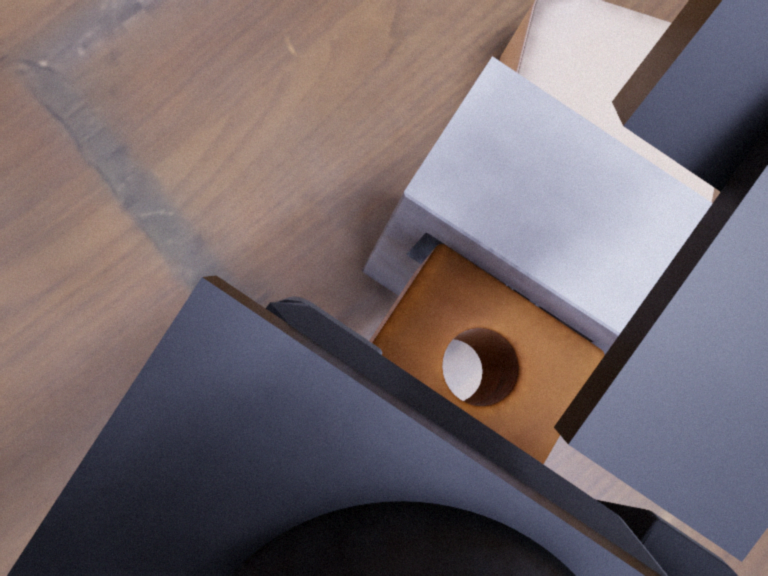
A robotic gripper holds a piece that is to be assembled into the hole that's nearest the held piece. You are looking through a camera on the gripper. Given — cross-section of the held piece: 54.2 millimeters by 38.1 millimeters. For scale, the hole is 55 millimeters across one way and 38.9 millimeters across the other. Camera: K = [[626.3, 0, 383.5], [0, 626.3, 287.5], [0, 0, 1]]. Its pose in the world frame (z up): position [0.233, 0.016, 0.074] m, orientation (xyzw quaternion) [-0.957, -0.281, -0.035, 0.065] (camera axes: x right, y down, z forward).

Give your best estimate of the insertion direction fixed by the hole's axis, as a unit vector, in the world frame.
[0.00, 1.00, 0.00]

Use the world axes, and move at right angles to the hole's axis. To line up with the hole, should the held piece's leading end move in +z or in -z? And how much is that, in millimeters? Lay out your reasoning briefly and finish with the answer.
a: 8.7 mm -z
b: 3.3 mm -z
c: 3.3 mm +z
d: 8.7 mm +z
Move right ≈ -5.0 mm, along [0.98, 0.00, 0.19]
Move away from the camera ≈ 2.4 mm, along [0.19, 0.00, -0.98]
z: -5.0 × 0.19 + 2.4 × -0.98 = -3.3 mm
Answer: b

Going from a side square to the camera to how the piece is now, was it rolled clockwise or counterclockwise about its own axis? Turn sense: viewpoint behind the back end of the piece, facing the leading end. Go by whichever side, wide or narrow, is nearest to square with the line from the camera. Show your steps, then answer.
Across its leading end, its midline runs from (428, 255) to (579, 356)
Square to the camera, that would run from (426, 259) to (584, 355)
So it's rolled about 10° clockwise
Answer: Clockwise

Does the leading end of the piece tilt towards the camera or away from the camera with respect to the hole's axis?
Away

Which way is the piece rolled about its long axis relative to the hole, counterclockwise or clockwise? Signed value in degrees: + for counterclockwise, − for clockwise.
2

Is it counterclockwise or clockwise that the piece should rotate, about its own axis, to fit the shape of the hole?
Clockwise

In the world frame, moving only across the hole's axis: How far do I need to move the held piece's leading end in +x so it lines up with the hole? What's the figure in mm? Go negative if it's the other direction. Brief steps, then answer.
Move right ≈ -5.0 mm, along [0.98, 0.00, 0.19]
Move away from the camera ≈ 2.4 mm, along [0.19, 0.00, -0.98]
x: -5.0 × 0.98 + 2.4 × 0.19 = -4.4 mm
Answer: -4.4

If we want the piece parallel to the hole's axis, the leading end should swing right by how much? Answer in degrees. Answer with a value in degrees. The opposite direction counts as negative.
-1

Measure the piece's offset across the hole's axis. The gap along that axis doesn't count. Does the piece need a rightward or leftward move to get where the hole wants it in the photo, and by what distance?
Leftward, 5.0 mm

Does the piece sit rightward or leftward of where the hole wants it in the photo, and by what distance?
Rightward, 5.0 mm

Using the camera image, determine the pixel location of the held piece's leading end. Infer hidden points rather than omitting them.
(503, 306)

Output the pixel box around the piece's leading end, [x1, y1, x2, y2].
[417, 240, 608, 359]

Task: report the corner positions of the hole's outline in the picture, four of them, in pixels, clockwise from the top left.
(426, 232), (594, 342), (543, 344), (406, 254)

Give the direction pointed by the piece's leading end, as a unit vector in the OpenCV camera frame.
[0.55, -0.81, 0.19]

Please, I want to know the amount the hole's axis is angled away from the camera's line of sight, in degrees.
77

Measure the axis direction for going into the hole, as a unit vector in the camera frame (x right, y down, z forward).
[0.53, -0.83, 0.14]

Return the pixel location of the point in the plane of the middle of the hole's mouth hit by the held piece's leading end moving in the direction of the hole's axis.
(506, 301)
